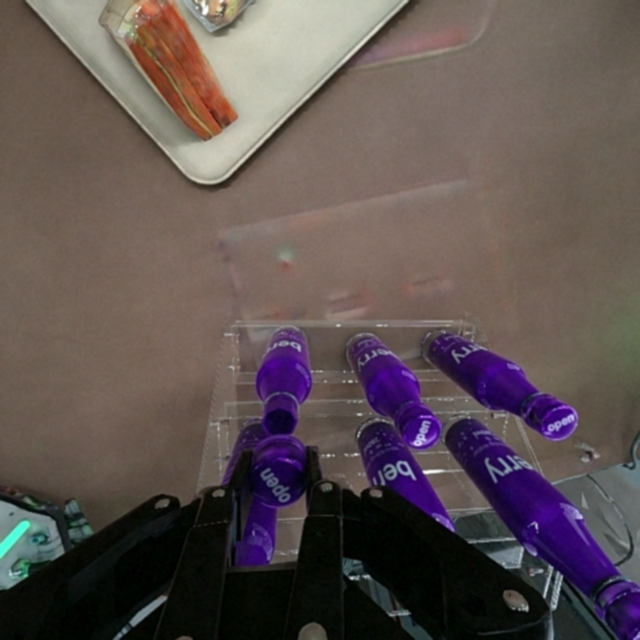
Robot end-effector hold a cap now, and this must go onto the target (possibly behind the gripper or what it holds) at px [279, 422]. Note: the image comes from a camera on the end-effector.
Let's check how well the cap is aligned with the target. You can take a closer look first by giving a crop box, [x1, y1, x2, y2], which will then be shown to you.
[180, 380, 340, 540]
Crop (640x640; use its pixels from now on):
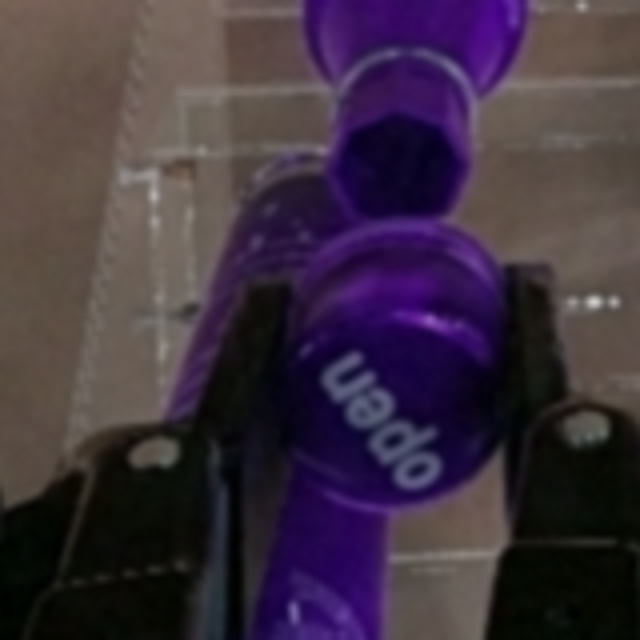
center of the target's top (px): [398, 169]
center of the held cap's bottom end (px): [402, 318]
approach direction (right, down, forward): [-0.08, -0.21, 0.97]
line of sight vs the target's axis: 32°
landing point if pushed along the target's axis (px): [416, 148]
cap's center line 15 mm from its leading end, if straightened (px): [394, 404]
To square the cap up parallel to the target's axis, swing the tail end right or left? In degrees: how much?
right, 1°
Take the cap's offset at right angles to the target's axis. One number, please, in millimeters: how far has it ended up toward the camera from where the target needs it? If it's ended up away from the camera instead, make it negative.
+4.1 mm
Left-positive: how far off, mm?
-2.5 mm
